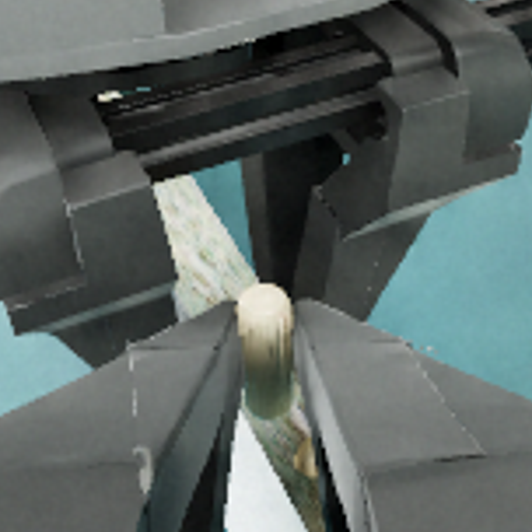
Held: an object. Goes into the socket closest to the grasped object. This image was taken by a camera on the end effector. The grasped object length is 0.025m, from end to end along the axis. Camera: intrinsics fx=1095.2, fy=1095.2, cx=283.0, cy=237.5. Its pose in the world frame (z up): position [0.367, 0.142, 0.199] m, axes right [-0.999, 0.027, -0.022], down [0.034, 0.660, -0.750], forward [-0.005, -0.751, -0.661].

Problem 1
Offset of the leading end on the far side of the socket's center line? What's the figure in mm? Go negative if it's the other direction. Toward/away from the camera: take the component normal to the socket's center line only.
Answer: 2.4

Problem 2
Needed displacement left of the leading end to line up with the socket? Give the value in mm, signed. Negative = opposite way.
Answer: -7.7

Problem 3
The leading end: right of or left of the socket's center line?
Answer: Left

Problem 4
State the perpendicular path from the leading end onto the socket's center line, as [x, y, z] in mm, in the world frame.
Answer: [-7.7, 2.5, 0.0]

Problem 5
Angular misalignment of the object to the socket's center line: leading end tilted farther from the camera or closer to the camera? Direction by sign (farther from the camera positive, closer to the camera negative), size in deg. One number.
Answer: 0.7

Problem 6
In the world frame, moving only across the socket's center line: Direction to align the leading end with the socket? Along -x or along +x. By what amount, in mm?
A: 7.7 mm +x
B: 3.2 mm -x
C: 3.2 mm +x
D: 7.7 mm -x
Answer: D

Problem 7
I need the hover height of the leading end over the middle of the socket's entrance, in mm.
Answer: 9.8

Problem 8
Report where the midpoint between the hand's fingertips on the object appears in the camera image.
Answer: (267, 308)

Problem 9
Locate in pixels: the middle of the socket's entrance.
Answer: (318, 456)

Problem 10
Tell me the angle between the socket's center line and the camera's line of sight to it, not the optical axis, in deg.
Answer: 37.4

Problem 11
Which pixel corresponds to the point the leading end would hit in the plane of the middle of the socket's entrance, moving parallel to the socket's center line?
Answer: (271, 445)

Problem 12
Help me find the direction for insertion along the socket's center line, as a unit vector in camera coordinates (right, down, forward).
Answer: [0.02, 0.75, 0.66]

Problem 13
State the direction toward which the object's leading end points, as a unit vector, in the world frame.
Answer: [0.00, -0.01, -1.00]

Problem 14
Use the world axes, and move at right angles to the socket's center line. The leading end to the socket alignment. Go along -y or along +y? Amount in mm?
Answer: 2.5 mm +y

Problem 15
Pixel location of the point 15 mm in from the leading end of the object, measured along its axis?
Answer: (265, 342)

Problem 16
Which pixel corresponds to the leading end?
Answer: (269, 406)
